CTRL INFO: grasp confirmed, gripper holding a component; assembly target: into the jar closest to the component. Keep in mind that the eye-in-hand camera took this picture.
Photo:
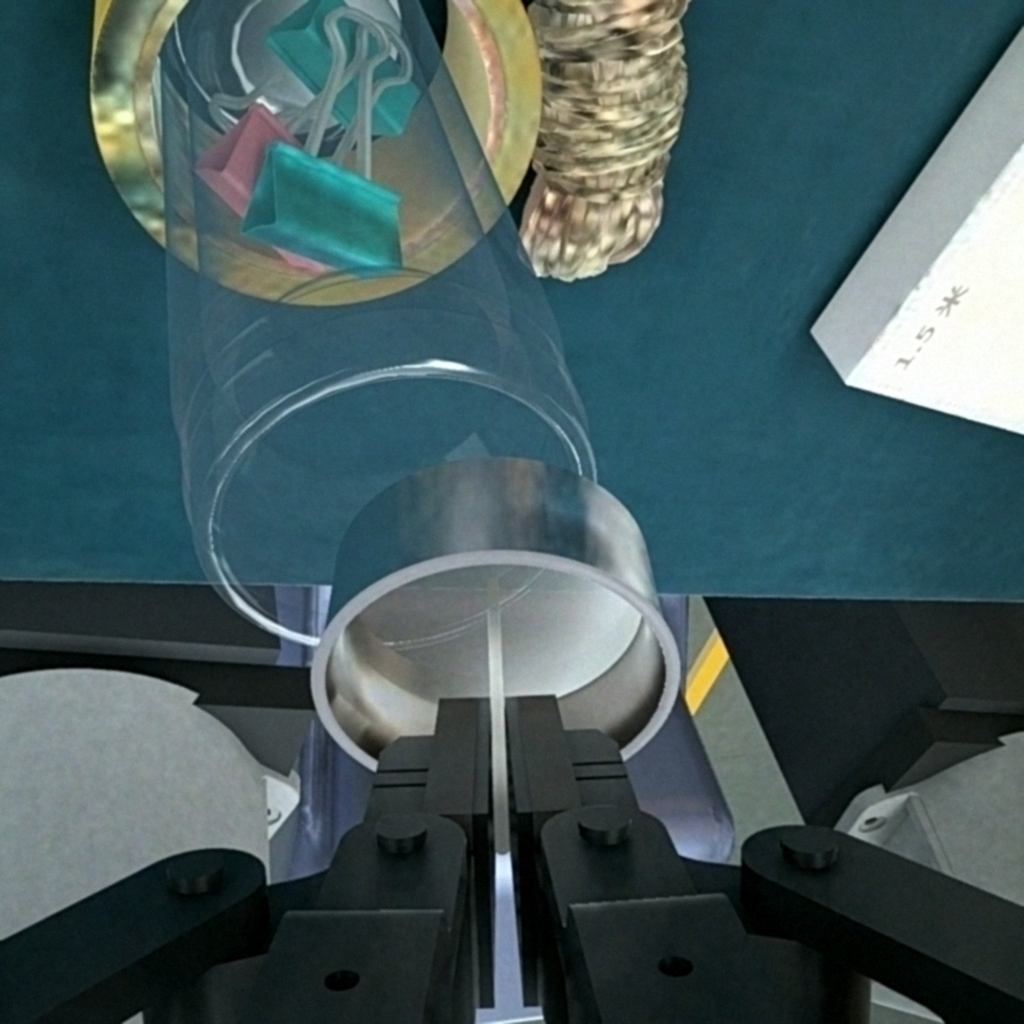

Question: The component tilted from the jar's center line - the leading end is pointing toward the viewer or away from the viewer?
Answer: away

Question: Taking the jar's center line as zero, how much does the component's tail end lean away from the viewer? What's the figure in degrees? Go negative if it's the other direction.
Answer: -6

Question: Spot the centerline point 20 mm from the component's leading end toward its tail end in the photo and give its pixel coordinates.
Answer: (496, 679)

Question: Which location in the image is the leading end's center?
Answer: (492, 579)

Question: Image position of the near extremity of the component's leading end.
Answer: (467, 457)

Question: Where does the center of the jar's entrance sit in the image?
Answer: (403, 523)

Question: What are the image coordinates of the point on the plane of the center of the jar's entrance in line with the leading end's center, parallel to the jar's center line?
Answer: (481, 540)

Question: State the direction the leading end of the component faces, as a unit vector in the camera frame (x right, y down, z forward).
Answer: [-0.04, -0.65, 0.76]

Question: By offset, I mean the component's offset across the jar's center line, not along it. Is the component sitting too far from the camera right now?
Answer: Yes

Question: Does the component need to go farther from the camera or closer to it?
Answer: Closer to the camera, by 8.0 mm.

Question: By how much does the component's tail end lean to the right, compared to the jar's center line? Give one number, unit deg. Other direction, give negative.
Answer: -10

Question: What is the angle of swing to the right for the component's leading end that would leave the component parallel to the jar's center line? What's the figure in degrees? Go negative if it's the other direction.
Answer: -10

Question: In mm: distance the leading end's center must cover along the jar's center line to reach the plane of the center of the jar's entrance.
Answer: 8.3 mm

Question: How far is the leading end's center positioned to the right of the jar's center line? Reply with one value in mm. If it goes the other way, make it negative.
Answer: +11.0

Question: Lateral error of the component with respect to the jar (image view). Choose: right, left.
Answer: Right
